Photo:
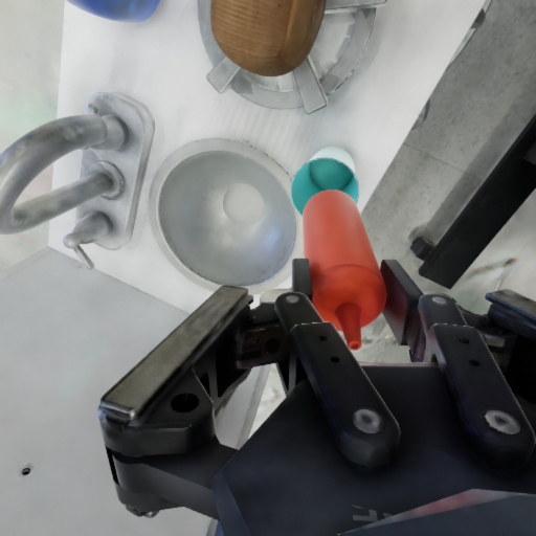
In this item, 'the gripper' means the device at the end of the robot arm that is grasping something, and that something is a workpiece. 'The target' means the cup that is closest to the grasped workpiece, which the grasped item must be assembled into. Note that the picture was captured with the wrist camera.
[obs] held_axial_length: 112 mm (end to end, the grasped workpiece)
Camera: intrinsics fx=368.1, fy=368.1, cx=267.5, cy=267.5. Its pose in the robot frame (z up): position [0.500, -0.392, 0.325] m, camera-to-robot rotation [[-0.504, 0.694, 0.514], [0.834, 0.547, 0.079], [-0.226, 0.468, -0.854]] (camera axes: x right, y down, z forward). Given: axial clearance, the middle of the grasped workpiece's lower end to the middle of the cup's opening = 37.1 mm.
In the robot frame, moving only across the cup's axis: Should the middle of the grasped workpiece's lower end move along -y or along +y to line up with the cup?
-y
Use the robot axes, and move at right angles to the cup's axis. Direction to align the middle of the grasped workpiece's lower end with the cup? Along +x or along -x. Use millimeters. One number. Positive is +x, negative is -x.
1.7
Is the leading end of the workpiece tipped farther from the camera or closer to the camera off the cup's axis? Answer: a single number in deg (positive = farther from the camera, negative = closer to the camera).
-3
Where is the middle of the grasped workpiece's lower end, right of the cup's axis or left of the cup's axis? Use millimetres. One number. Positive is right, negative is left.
7.8
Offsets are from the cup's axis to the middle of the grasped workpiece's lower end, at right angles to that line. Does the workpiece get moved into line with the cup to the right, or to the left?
left
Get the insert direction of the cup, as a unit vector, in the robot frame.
[0.00, 0.00, -1.00]
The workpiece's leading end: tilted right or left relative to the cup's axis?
left
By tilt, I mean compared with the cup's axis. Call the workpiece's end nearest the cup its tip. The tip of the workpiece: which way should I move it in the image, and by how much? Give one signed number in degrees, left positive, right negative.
-10°
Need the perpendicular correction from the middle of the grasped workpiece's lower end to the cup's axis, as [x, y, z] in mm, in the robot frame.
[1.7, -7.7, 0.0]
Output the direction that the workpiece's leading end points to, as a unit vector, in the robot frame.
[0.01, -0.19, -0.98]
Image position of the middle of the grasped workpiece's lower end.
(329, 214)
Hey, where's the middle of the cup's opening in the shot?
(323, 192)
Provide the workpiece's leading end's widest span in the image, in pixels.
56
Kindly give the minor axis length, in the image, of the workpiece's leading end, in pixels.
49
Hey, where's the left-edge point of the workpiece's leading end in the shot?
(303, 209)
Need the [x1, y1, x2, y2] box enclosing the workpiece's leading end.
[302, 188, 357, 238]
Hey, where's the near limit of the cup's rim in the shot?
(332, 159)
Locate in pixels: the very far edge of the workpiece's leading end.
(322, 238)
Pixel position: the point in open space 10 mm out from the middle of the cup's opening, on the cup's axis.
(322, 196)
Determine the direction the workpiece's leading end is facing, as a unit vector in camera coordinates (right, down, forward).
[0.06, -0.55, 0.83]
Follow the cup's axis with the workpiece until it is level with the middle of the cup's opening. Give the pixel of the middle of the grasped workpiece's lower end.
(334, 196)
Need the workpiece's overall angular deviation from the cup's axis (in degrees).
11
